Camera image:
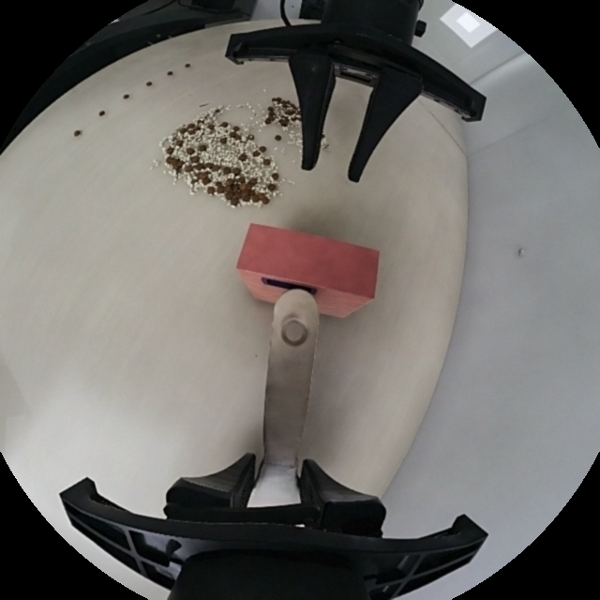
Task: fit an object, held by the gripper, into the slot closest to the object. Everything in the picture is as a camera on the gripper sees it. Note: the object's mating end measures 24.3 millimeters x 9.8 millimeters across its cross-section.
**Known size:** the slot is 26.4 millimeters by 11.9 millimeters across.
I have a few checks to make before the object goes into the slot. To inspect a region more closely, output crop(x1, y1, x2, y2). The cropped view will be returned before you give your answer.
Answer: crop(210, 230, 440, 460)
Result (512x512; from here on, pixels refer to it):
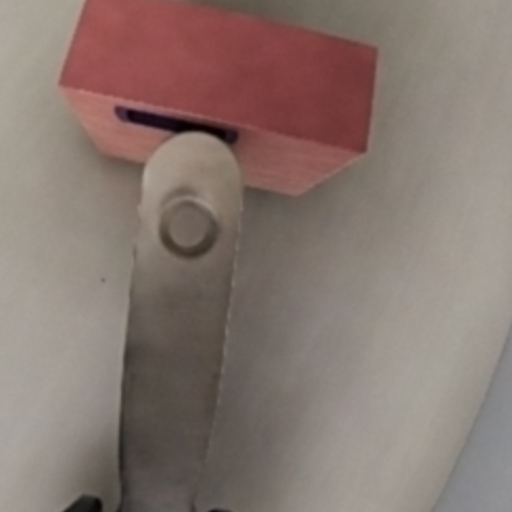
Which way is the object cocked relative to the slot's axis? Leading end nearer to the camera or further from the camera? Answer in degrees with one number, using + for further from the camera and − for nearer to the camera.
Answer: -5
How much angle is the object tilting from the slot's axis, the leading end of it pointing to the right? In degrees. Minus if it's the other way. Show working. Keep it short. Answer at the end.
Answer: Leading end at (198, 132)
50 mm back along its center line: (176, 335)
If it were straight, that would be at (154, 335)
The difference has a component of 22.7 px to the right
At about 4.21 px/mm, that's 22.7 / 4.21 = 5.4 mm
Its tail end leans asin(5.4 / 50) = 6° that way, so its leading end points to the left
Answer: -6
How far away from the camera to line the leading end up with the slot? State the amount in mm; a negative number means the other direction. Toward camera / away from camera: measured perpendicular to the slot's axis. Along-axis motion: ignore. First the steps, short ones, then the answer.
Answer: Leading end at (198, 132), slot at (175, 125)
Gap along the axis ≈ 2.6 mm
Pushed straight in, it lands at (201, 122)
Its miss has a component of 8.9 px nearer to the camera
Scale that way ≈ 1.06 px/mm
Offset = 8.9 / 1.06 = 8.4 mm
Answer: 8.4
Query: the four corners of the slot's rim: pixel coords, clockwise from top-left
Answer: (124, 108), (227, 130), (223, 141), (128, 121)
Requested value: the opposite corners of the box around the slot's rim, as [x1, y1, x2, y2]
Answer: [124, 108, 227, 141]
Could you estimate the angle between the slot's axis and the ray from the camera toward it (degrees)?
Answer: 75 degrees
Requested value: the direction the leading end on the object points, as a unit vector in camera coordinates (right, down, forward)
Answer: [0.11, -0.99, 0.12]
